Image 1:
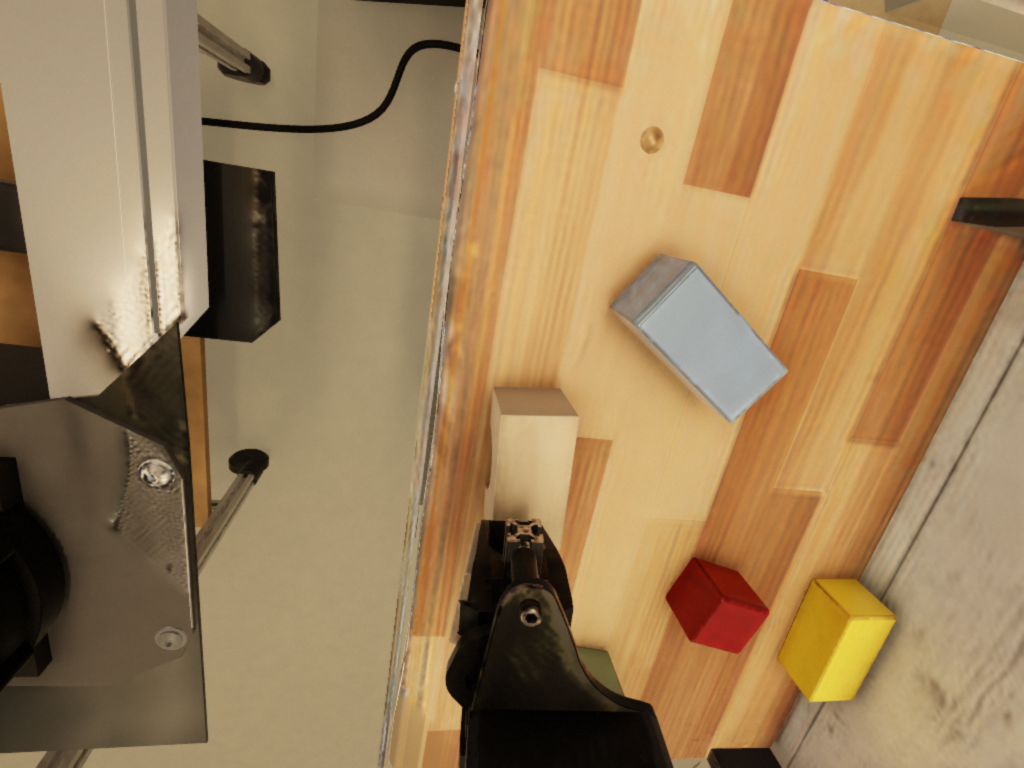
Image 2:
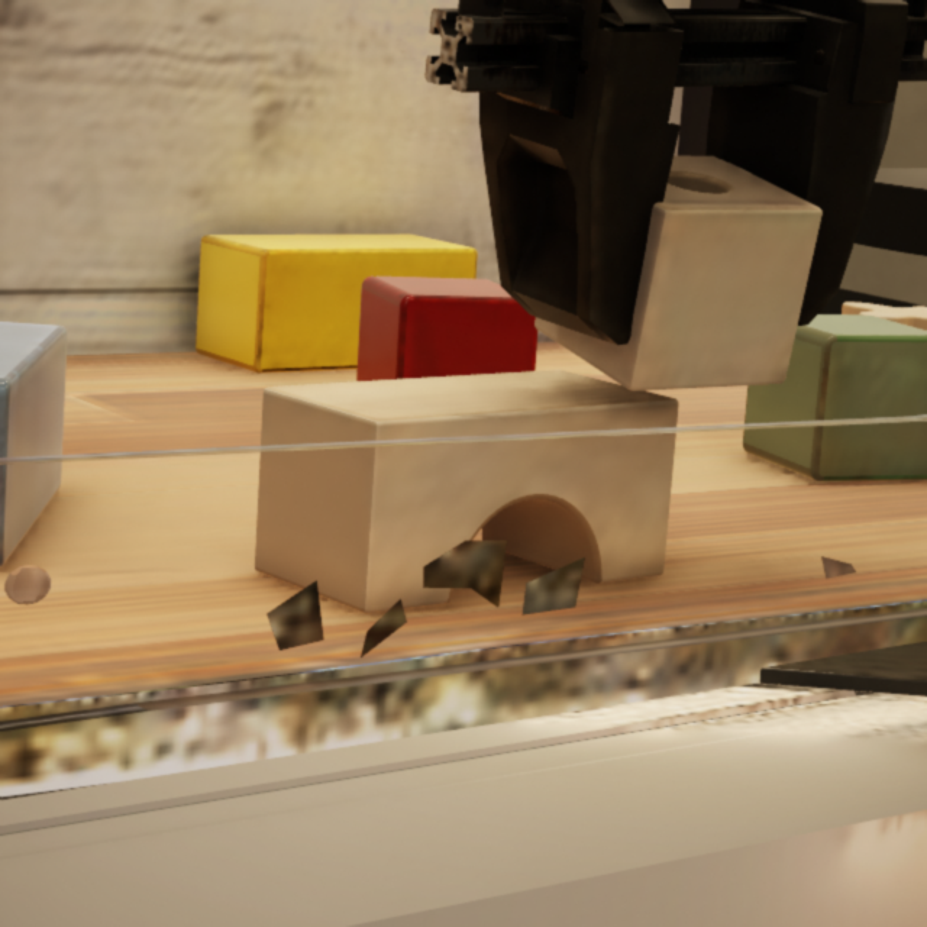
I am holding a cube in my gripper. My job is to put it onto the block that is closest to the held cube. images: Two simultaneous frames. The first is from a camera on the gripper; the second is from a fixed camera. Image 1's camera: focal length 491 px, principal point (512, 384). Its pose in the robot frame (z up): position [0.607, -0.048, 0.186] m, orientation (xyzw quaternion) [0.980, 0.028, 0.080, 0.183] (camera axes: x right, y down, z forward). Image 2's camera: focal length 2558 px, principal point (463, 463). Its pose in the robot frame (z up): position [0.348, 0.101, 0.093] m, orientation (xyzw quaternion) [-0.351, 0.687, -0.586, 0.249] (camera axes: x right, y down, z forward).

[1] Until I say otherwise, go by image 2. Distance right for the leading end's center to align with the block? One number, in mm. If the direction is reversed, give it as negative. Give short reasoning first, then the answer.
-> Leading end at (658, 356), block at (476, 392)
Gap along the axis ≈ 6.0 mm
Pushed straight on, it lands at (655, 393)
Its miss has a component of 178.6 px right
Scale that way ≈ 6.37 px/mm
Offset = 178.6 / 6.37 = 28.0 mm
=> -28.0
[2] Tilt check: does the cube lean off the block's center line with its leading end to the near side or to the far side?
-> far side
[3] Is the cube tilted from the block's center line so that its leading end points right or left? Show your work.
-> Leading end at (658, 356)
20 mm back along its center line: (681, 236)
If it were straight, that would be at (669, 231)
The difference has a component of 12.1 px right
At about 6.39 px/mm, that's 12.1 / 6.39 = 1.9 mm
Its back end leans asin(1.9 / 20) = 5° that way, so its leading end points left
=> left
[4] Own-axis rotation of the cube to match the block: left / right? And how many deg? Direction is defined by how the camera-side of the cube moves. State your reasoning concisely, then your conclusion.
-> Across its leading end, its midline runs from (578, 359) to (734, 353)
Matched to the block, that would run from (587, 364) to (726, 349)
So it's rolled about 8° left
=> right, 8°
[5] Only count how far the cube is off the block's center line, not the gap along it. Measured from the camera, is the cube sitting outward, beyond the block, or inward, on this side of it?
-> Outward
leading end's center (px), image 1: (504, 561)
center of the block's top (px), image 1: (532, 488)
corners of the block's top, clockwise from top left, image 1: (500, 415), (580, 416), (560, 551), (489, 553)
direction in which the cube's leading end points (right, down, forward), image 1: [0.04, -0.31, 0.95]
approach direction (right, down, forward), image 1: [-0.15, -0.36, 0.92]
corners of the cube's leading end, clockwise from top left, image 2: (531, 327), (684, 323), (787, 385), (629, 393)
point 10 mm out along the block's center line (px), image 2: (480, 328)
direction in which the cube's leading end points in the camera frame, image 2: [-0.15, 0.92, 0.35]
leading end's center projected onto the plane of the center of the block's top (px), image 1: (502, 551)
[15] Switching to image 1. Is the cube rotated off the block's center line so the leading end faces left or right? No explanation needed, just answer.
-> right
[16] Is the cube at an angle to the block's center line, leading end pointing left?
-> no
